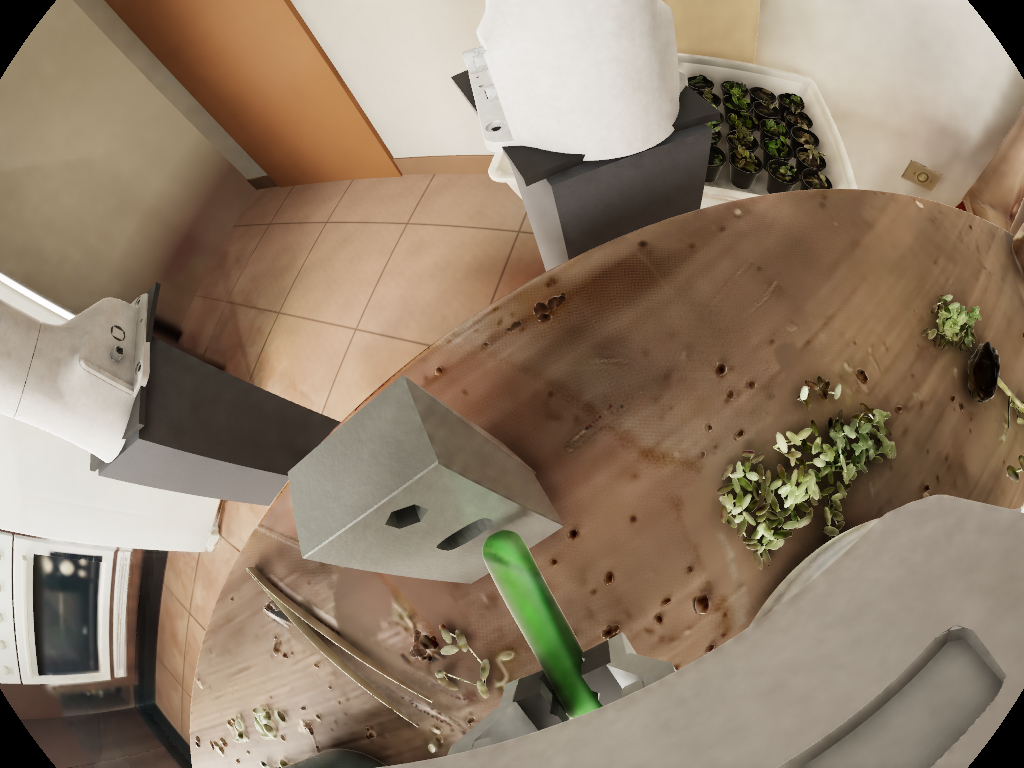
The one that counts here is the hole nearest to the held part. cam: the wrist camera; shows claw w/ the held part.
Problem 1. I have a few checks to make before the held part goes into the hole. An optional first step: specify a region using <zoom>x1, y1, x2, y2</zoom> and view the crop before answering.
<zoom>360, 420, 630, 690</zoom>
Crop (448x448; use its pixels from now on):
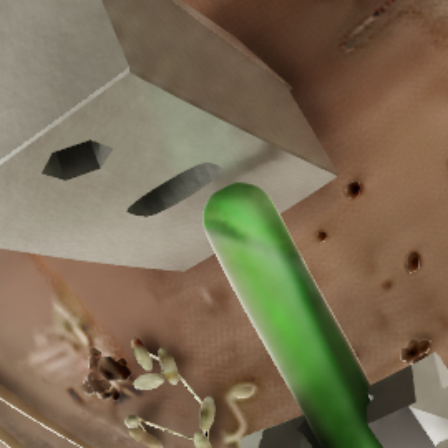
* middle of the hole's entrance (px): [175, 191]
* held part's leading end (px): [225, 188]
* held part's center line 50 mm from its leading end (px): [335, 404]
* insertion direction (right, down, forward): [-0.43, -0.67, 0.61]
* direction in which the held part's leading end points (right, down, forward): [-0.43, -0.76, 0.49]
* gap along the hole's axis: 3.2 mm
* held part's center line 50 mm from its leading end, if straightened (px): [340, 404]
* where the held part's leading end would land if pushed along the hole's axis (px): [218, 175]
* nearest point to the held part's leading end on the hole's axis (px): [181, 204]
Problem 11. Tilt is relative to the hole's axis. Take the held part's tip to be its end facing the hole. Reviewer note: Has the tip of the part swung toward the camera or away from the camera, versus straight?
The tip has swung 8.5° toward the camera.
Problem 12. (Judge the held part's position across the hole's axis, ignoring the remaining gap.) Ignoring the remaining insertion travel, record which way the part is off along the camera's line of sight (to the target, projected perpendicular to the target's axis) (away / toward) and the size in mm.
Away, 2.3 mm
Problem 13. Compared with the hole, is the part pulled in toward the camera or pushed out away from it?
Pushed out
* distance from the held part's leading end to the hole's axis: 9.7 mm
